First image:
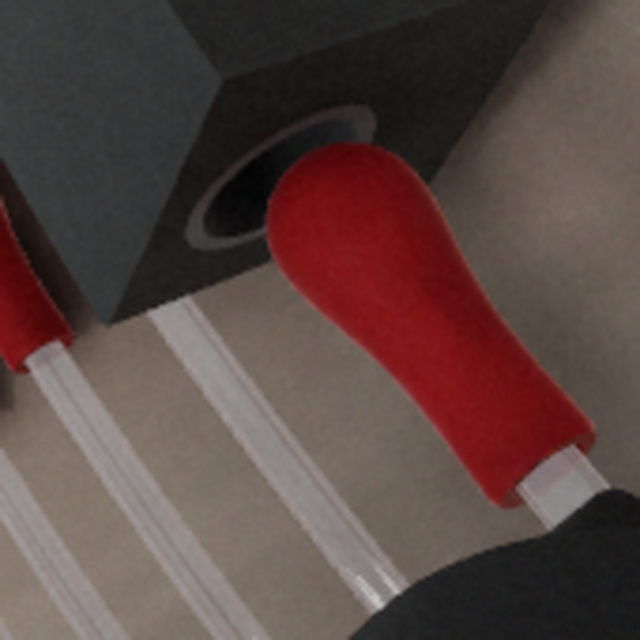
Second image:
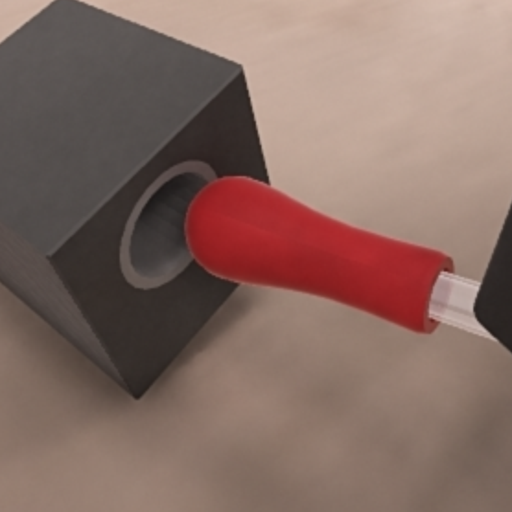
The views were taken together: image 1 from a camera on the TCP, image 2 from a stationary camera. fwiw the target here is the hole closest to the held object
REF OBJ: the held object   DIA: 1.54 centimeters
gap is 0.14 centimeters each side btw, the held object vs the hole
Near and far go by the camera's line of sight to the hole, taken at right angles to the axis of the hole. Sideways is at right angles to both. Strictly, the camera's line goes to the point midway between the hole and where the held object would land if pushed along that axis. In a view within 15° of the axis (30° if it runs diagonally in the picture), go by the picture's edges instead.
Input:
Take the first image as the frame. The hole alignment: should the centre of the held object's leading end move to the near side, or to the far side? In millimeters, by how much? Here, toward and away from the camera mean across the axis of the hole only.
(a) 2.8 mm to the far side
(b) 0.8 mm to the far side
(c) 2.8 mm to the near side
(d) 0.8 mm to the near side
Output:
a

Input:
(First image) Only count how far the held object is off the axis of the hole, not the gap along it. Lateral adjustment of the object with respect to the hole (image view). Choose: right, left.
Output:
Left

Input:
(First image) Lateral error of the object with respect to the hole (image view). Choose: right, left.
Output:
Right

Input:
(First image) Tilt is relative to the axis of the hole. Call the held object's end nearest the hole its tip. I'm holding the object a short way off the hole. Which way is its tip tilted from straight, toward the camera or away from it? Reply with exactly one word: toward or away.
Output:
away

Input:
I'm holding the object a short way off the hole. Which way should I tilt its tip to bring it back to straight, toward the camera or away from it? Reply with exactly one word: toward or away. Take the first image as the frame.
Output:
toward
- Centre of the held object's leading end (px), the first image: (306, 168)
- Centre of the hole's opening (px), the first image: (283, 180)
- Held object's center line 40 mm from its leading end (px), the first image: (566, 492)
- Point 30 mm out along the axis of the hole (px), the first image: (467, 427)
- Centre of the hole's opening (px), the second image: (172, 225)
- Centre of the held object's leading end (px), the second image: (195, 214)
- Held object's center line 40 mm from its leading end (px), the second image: (459, 302)
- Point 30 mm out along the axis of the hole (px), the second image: (339, 328)
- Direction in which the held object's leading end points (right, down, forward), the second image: [-0.76, -0.19, 0.63]
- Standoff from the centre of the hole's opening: 1.4 mm
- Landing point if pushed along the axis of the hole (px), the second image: (188, 210)
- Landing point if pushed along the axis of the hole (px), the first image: (297, 156)
